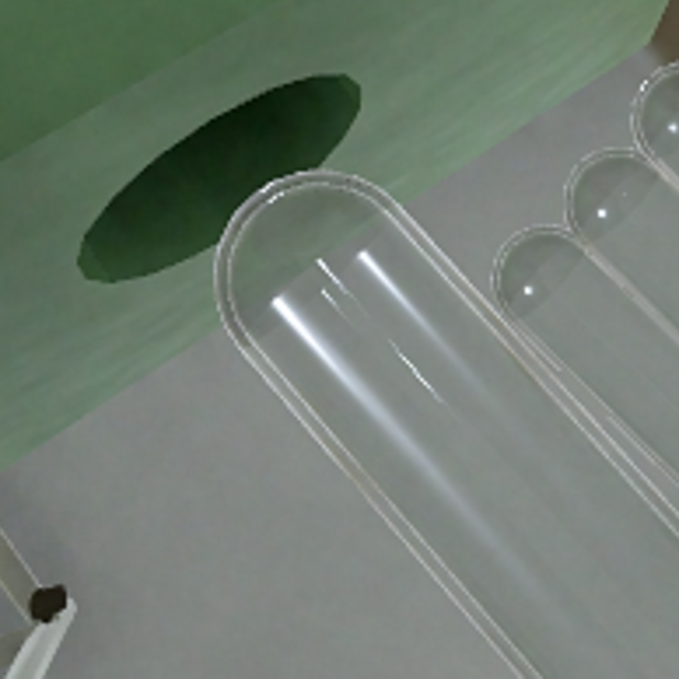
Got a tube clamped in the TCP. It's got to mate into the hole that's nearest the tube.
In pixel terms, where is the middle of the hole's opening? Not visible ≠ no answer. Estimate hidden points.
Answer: (226, 181)
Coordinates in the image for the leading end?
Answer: (251, 198)
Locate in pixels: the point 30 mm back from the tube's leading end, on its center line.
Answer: (636, 633)
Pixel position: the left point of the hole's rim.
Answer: (84, 278)
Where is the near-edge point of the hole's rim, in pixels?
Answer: (191, 131)
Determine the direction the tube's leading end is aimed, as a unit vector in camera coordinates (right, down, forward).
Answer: [-0.68, -0.72, 0.18]
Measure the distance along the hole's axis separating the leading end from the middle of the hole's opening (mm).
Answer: 0.8 mm
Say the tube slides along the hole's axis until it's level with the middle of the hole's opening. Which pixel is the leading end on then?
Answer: (244, 187)
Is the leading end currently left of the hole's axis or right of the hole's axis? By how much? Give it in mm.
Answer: Right, 0.6 mm
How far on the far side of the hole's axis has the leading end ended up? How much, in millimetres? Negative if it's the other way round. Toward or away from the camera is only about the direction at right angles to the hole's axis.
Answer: 2.5
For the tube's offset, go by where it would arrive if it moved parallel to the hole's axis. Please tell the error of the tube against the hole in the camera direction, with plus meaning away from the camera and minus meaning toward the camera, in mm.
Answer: +2.5 mm
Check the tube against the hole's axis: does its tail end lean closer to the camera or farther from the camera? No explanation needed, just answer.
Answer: Farther
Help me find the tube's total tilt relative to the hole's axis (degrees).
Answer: 9.3°
